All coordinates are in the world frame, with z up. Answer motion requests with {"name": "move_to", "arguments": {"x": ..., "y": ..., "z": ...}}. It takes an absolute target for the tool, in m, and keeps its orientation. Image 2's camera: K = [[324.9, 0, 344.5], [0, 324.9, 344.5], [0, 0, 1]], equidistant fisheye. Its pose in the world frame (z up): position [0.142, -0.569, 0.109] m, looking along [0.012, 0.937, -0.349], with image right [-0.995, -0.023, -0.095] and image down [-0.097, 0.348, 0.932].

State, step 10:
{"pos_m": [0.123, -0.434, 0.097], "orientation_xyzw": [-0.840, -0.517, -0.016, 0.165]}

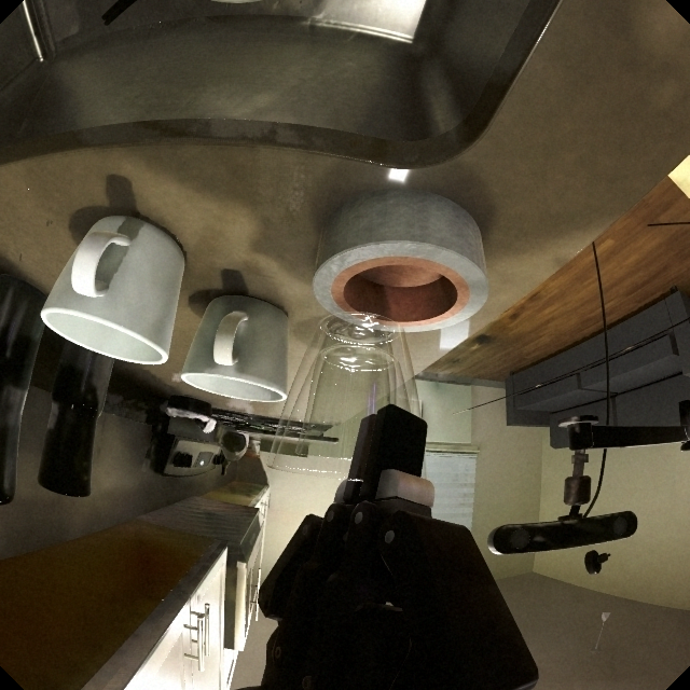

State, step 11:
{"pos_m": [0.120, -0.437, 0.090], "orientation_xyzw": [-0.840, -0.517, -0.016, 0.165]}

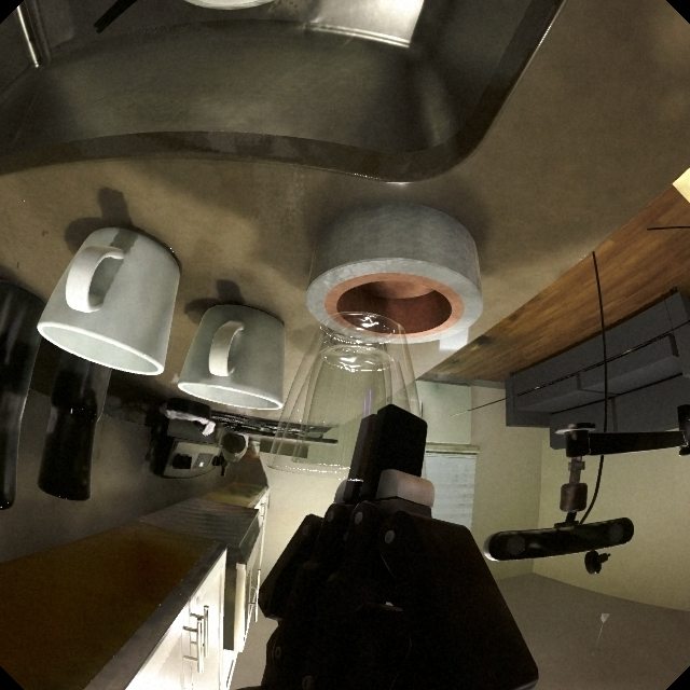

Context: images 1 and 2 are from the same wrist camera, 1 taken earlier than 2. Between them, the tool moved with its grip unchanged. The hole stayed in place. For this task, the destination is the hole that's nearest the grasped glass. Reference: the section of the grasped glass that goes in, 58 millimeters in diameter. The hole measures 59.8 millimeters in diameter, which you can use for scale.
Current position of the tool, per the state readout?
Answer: [0.120, -0.437, 0.090]
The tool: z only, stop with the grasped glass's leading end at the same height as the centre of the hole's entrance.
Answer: {"name": "move_to", "arguments": {"x": 0.120, "y": -0.437, "z": 0.082}}
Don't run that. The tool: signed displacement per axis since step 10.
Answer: [-0.003, -0.003, -0.007]
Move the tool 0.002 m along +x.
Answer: {"name": "move_to", "arguments": {"x": 0.122, "y": -0.437, "z": 0.090}}
